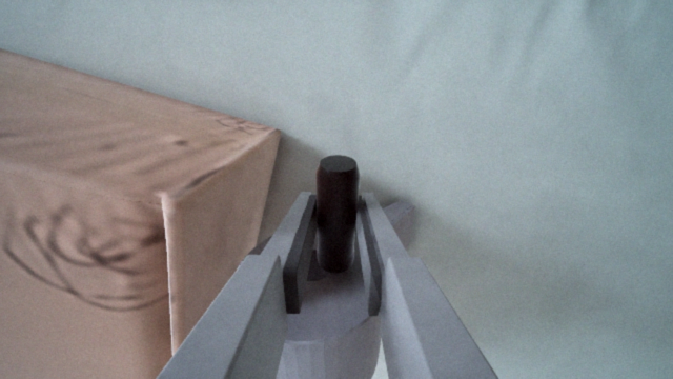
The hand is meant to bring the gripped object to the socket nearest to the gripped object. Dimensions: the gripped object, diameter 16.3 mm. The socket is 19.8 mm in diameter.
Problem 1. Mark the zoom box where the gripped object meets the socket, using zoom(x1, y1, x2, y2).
zoom(240, 140, 430, 330)
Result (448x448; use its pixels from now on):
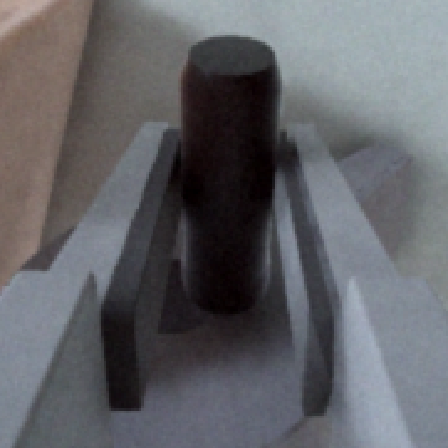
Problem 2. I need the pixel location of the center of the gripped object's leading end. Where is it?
[225, 276]
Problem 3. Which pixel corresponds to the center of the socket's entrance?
[172, 293]
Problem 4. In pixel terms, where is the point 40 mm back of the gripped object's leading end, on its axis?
[230, 97]
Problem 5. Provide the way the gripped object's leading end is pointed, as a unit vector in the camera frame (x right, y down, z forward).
[-0.02, 0.83, 0.56]
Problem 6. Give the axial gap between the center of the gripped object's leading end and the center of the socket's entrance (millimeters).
3.9 mm
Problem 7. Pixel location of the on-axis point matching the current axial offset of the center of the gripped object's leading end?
[172, 276]
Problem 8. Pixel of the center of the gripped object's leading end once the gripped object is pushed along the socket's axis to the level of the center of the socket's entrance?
[225, 292]
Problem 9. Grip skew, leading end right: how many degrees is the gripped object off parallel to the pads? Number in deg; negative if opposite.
-1
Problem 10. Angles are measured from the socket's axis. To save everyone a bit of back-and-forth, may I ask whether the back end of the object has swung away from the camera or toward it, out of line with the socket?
Toward
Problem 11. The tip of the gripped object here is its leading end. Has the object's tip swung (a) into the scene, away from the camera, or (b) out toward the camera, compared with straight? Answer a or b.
a
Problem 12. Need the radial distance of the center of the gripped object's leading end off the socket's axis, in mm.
10.2 mm
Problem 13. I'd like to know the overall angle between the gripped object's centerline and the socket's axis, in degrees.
11 degrees
